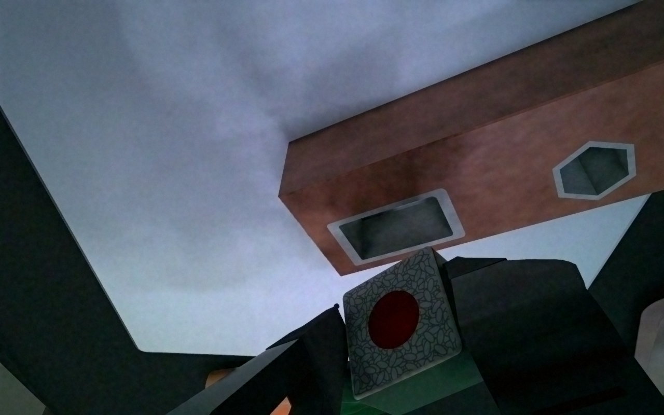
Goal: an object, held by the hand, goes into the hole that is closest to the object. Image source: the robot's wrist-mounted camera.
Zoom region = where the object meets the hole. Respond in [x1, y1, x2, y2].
[250, 140, 520, 410]
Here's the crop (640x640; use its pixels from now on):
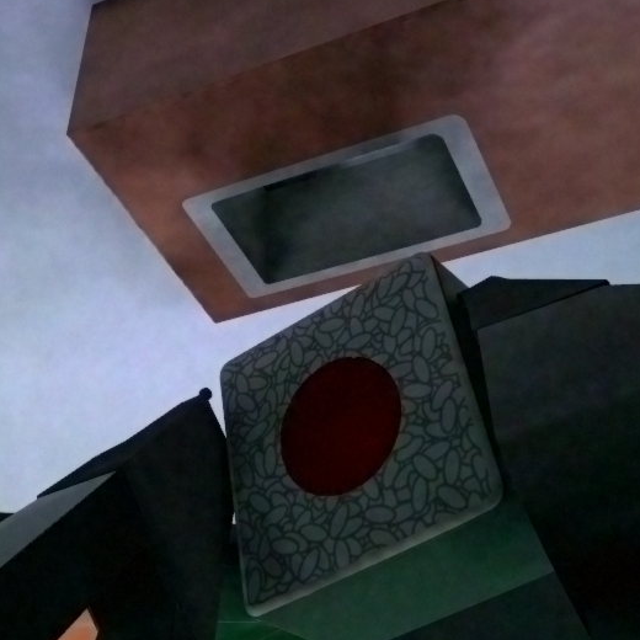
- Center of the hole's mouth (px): x=346, y=214
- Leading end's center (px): x=354, y=335
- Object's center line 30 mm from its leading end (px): x=406, y=529
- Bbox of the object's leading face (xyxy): [214, 243, 496, 413]
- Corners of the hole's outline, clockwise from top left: x=207, y=203, x=439, y=130, x=484, y=225, x=266, y=285
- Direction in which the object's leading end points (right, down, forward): [-0.12, -0.70, 0.70]
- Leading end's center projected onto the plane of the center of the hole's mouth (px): x=346, y=214
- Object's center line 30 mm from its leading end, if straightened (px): x=367, y=529
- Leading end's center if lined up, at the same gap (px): x=354, y=335
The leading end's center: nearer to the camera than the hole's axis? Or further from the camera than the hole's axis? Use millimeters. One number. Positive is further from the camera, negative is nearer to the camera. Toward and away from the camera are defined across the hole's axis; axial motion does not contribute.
0.0
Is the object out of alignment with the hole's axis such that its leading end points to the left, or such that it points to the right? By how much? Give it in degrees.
Left, 9°
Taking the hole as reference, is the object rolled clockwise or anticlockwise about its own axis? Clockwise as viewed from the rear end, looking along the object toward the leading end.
Anticlockwise
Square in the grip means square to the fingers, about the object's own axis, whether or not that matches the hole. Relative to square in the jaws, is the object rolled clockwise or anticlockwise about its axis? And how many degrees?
Anticlockwise, 11°
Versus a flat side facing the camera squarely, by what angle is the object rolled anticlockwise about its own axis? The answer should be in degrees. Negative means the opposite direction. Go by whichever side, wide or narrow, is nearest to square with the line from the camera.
25
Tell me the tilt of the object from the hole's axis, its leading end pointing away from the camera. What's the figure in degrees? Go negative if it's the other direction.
-2
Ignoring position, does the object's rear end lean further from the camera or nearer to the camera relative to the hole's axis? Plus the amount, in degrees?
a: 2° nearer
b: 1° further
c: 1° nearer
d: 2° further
d
